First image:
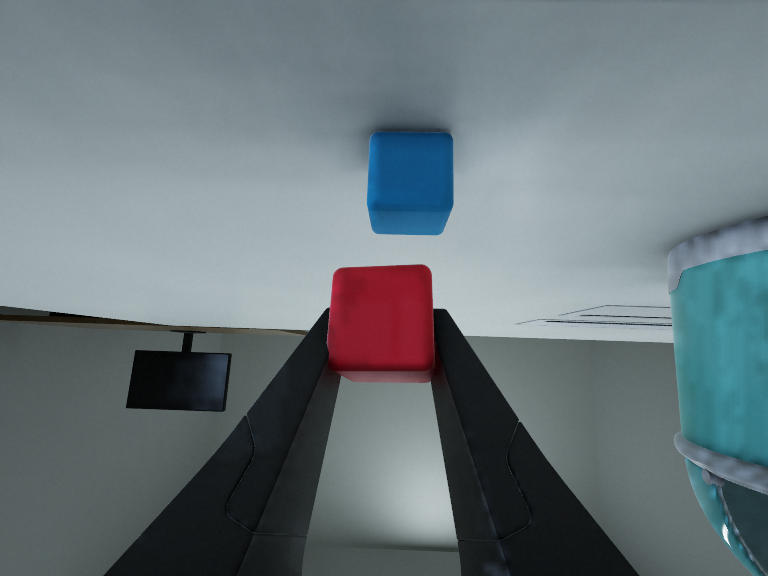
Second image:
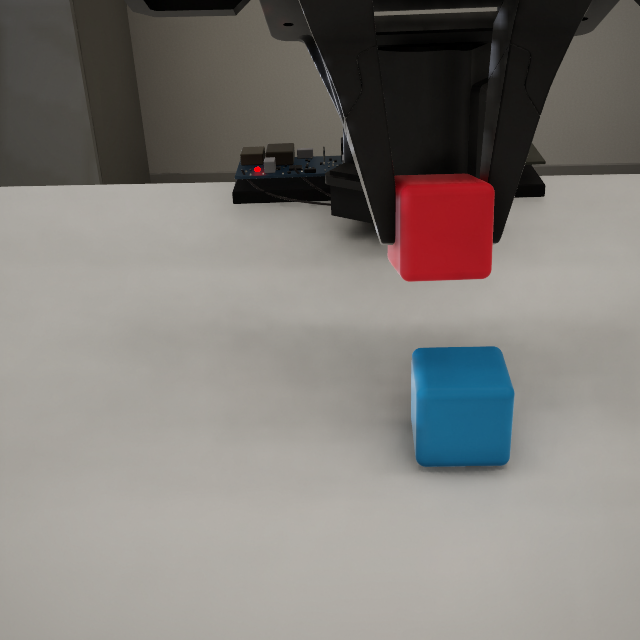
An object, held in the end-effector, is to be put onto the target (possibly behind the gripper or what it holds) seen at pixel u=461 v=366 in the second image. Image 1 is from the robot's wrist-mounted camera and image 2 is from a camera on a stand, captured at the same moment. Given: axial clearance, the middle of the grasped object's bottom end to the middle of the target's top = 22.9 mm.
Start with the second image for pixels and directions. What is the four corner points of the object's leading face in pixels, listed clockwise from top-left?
(387, 263), (468, 260), (492, 280), (402, 284)
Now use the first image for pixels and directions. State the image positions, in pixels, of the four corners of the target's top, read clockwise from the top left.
(367, 208), (452, 209), (441, 237), (373, 235)
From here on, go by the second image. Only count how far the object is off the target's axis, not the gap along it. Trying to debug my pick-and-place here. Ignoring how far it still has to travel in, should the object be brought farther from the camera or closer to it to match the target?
Closer
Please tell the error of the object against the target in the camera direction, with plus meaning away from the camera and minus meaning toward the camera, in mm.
+13 mm
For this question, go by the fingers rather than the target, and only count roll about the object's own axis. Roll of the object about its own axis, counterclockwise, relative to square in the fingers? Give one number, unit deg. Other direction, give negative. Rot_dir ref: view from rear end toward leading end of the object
7
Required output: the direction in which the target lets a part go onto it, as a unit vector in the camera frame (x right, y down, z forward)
[0.04, 0.89, 0.46]
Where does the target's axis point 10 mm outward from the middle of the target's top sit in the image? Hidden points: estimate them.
(462, 334)
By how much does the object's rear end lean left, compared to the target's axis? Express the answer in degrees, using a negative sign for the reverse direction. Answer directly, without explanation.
0
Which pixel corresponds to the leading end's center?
(437, 271)
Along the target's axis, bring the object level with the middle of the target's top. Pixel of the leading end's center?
(435, 342)
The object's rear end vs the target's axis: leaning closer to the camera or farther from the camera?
Farther
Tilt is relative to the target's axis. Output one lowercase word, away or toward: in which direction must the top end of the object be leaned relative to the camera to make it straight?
toward
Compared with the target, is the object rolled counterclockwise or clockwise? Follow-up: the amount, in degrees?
7° counterclockwise
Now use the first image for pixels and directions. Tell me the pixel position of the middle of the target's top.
(408, 224)
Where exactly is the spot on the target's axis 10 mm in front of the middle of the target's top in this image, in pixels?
(407, 253)
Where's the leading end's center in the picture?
(387, 282)
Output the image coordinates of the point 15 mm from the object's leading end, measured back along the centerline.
(386, 334)
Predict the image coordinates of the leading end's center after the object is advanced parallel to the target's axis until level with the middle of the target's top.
(389, 206)
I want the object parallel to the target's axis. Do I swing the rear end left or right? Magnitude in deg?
1° left
